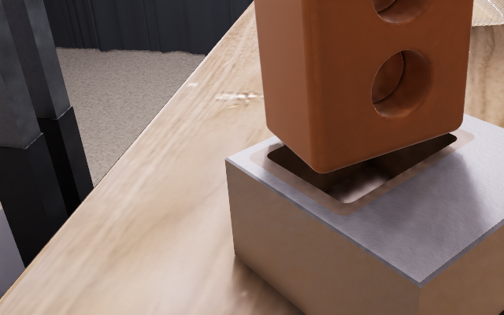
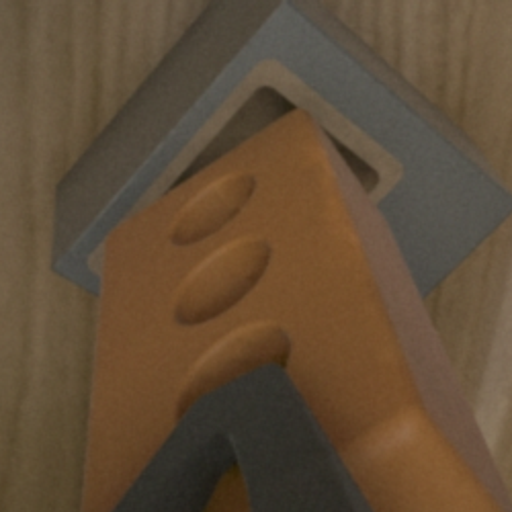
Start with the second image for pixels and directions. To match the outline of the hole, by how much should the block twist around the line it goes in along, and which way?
Anticlockwise, 14.7°.
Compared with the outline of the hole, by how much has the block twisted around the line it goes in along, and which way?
Clockwise, 14.7°.
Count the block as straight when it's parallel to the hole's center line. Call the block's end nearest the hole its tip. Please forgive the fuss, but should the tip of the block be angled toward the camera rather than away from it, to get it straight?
Yes
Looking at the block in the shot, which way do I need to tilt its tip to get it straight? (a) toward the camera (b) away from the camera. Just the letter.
a
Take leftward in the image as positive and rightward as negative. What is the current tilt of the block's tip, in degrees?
-2.3°
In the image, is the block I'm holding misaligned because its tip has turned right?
Yes
